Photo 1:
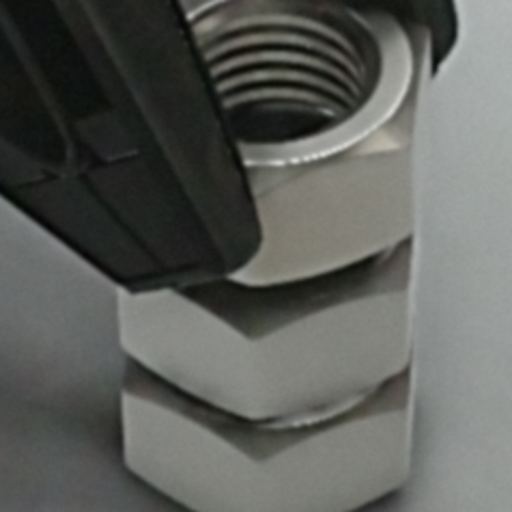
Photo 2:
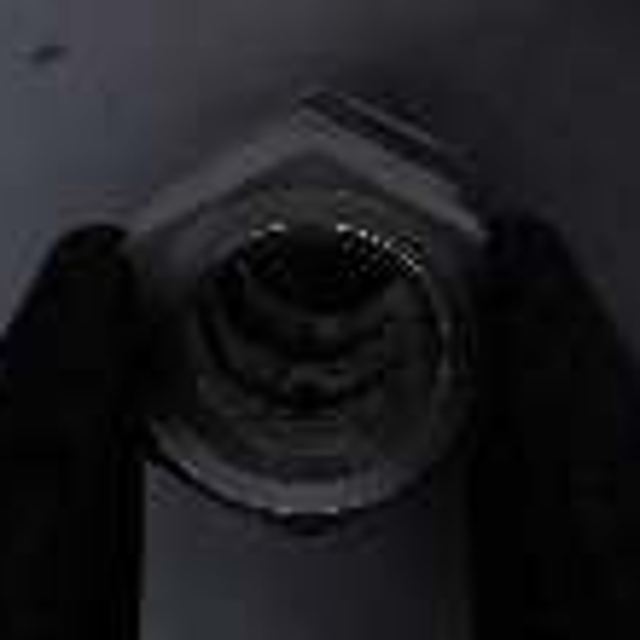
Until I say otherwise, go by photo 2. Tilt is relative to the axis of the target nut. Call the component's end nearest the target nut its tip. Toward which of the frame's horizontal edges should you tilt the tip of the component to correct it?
Toward the bottom edge
